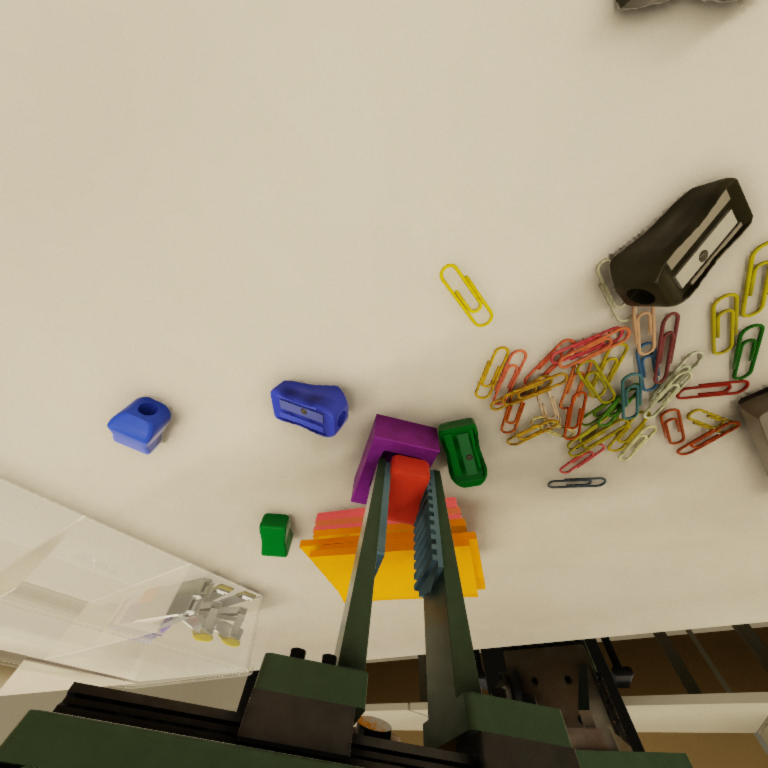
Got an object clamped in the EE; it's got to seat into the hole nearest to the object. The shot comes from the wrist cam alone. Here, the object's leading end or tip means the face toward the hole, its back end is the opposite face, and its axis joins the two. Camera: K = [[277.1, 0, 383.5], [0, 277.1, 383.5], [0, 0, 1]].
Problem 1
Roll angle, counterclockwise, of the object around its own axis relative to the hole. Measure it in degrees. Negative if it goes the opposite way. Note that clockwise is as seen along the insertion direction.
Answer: 3
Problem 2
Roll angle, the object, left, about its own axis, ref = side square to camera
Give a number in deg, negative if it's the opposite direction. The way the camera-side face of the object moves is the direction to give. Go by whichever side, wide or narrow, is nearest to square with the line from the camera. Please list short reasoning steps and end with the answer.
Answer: Across its leading end, its midline runs from (385, 475) to (420, 483)
Square to the camera, that would run from (384, 478) to (420, 480)
So it's rolled about 14° right
Answer: -14
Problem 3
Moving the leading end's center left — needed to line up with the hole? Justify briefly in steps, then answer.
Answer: Leading end at (402, 479), hole at (393, 476)
Gap along the axis ≈ 2.0 mm
Pushed straight in, it lands at (402, 476)
Its miss has a component of 9.2 px right
Scale that way ≈ 1.85 px/mm
Offset = 9.2 / 1.85 = 5.0 mm
Answer: Yes
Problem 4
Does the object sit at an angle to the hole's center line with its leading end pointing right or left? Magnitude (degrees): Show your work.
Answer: Leading end at (402, 479)
10 mm back along its center line: (402, 495)
If it were straight, that would be at (402, 496)
The difference has a component of 0.4 px left
At about 1.99 px/mm, that's 0.4 / 1.99 = 0.2 mm
Its back end leans asin(0.2 / 10) = 1° that way, so its leading end points right
Answer: 1 deg right
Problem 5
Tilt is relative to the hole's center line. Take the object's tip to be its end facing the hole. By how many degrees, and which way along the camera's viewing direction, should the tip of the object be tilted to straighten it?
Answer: 3° toward the camera
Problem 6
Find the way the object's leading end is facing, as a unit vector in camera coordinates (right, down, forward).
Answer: [0.07, -0.52, 0.85]
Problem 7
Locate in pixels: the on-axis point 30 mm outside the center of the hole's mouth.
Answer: (392, 531)
